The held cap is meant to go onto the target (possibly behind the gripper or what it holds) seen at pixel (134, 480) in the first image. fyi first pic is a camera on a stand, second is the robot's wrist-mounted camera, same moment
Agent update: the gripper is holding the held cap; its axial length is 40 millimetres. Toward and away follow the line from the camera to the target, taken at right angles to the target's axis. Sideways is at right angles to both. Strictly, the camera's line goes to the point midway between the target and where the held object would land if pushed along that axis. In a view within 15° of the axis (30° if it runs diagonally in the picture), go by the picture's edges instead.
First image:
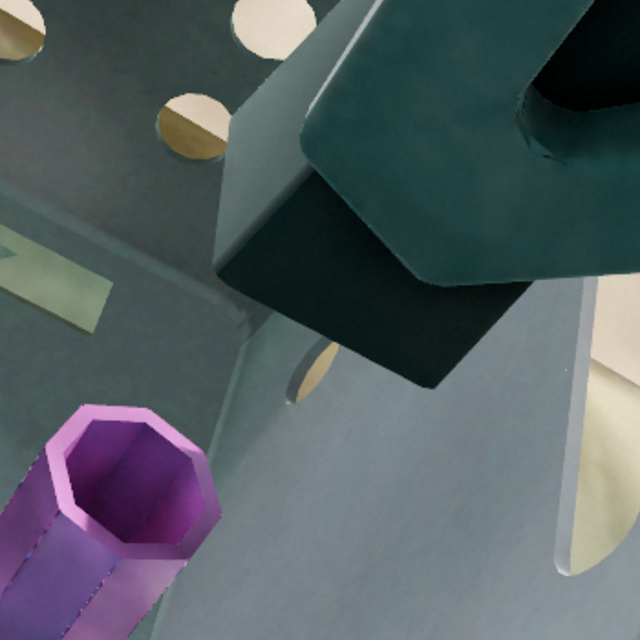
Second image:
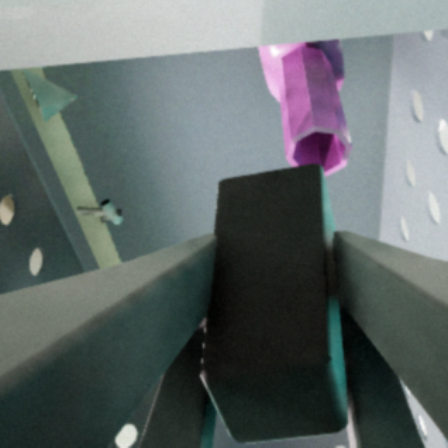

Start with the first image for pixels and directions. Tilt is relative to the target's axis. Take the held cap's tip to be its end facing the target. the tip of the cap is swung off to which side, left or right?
left

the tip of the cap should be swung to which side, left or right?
right

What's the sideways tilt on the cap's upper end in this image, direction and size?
Right, 5.5°

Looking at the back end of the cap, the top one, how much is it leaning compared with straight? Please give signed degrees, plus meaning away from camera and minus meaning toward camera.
+4.4°

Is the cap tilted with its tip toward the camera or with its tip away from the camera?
It's tilted 4.4° with its tip toward the camera.

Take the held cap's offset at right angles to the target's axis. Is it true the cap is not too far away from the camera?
No

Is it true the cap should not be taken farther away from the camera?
Yes

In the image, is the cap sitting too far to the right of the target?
Yes

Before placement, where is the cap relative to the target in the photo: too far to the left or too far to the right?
It's too far to the right.

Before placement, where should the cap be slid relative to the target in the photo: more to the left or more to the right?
It should be slid more to the left.
